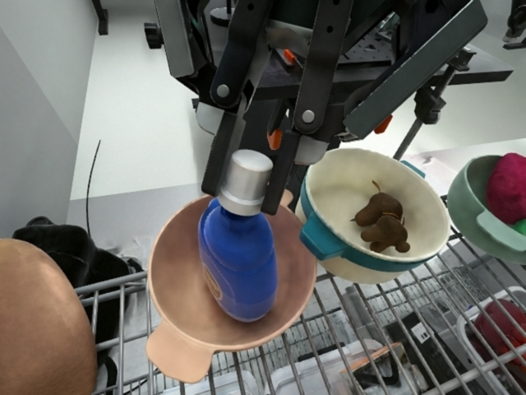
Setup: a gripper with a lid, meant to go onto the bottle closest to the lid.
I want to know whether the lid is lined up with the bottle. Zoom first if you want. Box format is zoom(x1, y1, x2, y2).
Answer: zoom(200, 120, 320, 240)
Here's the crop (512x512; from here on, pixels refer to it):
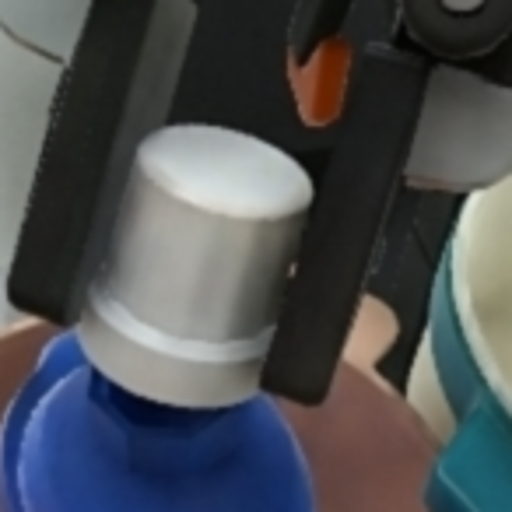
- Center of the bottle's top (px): [166, 373]
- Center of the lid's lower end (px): [178, 341]
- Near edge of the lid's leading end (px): [186, 409]
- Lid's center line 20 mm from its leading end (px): [219, 195]
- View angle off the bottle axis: 35.7°
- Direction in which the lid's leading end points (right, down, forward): [-0.27, 0.79, 0.55]
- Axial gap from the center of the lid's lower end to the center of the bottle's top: 7.7 mm
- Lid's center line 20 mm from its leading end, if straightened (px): [178, 223]
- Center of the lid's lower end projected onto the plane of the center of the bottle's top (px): [178, 378]

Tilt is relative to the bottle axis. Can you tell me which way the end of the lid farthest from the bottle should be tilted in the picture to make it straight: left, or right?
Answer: Left

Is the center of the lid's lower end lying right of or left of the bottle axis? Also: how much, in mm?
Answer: Right, 1.5 mm

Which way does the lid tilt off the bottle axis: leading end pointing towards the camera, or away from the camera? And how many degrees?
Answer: Towards, 16.1°

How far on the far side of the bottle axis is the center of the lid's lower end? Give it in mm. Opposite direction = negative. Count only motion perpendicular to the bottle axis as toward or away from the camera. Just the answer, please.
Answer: -0.8

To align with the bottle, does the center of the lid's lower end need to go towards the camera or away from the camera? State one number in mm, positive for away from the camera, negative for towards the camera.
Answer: 0.8
